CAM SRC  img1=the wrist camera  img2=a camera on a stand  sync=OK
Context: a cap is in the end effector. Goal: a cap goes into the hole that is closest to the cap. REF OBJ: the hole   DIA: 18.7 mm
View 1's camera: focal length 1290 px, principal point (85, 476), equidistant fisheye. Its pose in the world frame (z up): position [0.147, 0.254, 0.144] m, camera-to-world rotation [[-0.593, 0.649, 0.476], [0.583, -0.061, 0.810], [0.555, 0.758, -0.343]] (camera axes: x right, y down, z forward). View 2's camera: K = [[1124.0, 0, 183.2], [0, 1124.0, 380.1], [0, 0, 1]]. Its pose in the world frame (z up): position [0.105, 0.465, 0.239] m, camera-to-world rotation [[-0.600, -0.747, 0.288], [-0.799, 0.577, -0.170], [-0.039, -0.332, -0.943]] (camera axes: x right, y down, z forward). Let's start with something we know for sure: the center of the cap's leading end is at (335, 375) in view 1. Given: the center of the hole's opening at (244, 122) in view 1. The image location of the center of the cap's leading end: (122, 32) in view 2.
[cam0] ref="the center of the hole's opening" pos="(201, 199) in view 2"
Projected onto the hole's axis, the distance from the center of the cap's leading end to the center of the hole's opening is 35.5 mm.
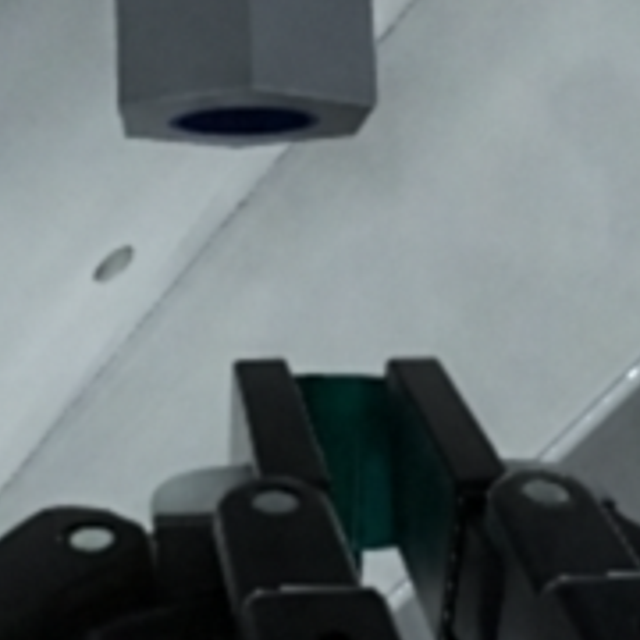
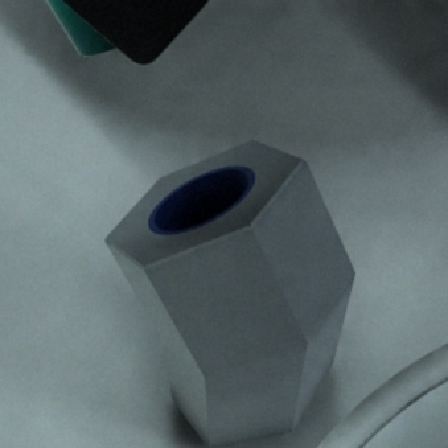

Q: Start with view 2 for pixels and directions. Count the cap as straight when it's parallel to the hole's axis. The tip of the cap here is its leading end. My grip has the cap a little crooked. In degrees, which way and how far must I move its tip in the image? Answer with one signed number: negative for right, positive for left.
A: -2°
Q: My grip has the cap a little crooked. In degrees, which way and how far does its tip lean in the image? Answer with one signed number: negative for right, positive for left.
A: 2°
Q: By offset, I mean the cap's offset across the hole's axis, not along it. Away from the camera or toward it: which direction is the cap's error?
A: Toward the camera.
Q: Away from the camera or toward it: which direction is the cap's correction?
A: Away from the camera.
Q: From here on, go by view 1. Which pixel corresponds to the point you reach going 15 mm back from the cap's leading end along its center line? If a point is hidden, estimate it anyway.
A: (333, 487)
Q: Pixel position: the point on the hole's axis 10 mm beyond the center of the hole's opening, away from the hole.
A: (246, 192)
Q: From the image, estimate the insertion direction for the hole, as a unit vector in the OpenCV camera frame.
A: [-0.02, -1.00, -0.06]
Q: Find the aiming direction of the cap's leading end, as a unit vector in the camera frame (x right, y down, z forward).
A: [0.01, -1.00, -0.04]
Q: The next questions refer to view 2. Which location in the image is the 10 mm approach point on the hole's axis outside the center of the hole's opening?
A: (176, 152)
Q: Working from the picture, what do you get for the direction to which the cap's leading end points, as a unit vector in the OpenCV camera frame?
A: [0.41, 0.77, 0.49]
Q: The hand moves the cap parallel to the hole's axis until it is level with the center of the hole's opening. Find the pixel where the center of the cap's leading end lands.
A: (218, 221)
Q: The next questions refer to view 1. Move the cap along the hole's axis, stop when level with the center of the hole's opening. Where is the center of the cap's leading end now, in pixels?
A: (328, 116)
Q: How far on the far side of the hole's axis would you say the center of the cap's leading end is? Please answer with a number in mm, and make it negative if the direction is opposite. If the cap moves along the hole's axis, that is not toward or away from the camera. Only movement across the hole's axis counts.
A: -2.9
